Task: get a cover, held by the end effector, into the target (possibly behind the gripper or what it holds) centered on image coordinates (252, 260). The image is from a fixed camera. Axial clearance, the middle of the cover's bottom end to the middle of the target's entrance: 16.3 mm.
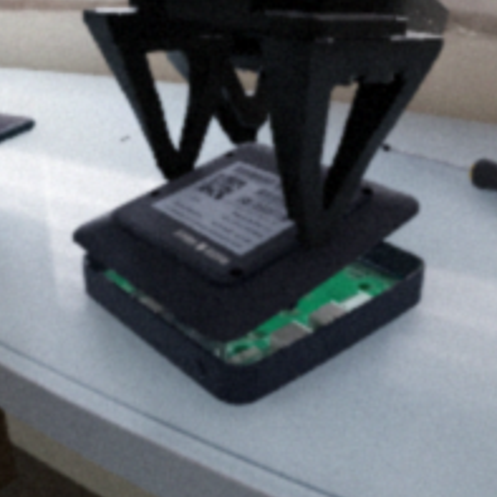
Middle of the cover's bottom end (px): (242, 228)
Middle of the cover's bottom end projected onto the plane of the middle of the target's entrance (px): (242, 264)
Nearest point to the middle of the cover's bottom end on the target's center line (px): (252, 224)
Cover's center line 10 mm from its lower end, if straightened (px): (242, 205)
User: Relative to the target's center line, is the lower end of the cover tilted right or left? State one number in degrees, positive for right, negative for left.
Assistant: +7
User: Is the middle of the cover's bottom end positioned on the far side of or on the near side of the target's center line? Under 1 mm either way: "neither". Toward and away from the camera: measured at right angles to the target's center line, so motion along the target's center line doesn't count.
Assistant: Near side
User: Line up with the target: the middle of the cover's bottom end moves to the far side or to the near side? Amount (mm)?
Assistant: 3.3 mm to the far side
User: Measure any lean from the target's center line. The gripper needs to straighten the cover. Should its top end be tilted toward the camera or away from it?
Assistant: away
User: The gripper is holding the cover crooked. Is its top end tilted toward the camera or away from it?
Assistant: toward
